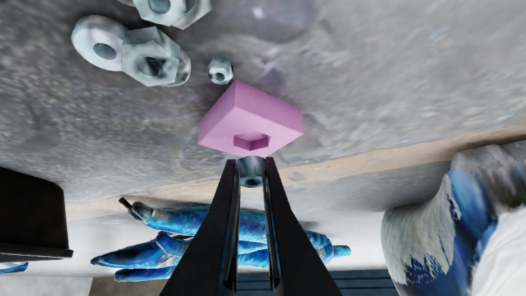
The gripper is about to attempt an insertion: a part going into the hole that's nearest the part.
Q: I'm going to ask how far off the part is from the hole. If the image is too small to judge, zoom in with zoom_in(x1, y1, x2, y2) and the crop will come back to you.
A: zoom_in(220, 100, 320, 200)
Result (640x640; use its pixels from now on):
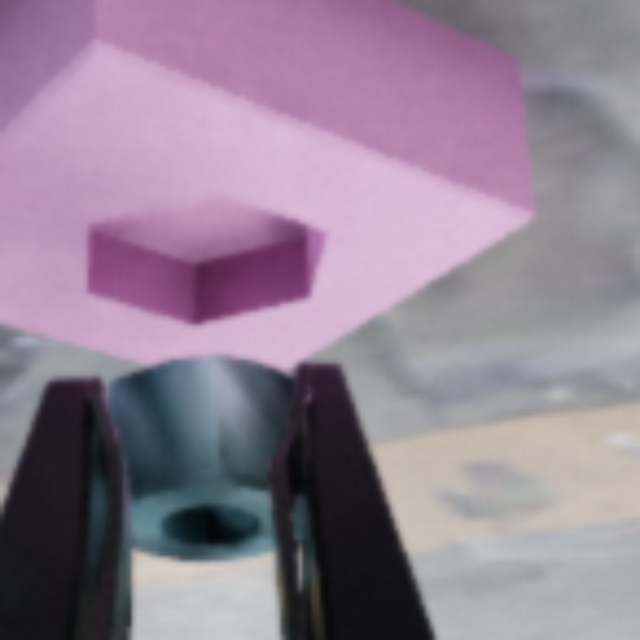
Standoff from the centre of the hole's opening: 14.6 mm
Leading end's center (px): [208, 400]
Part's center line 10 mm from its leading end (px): [210, 514]
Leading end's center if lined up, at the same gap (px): [203, 416]
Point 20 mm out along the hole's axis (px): [203, 477]
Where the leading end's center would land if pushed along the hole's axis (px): [208, 245]
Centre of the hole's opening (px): [203, 263]
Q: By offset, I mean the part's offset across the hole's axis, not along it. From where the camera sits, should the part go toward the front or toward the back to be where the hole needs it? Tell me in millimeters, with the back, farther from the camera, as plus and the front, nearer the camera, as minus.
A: +3.2 mm
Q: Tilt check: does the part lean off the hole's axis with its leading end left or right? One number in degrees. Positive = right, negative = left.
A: -1
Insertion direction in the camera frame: [-0.02, -0.88, 0.47]
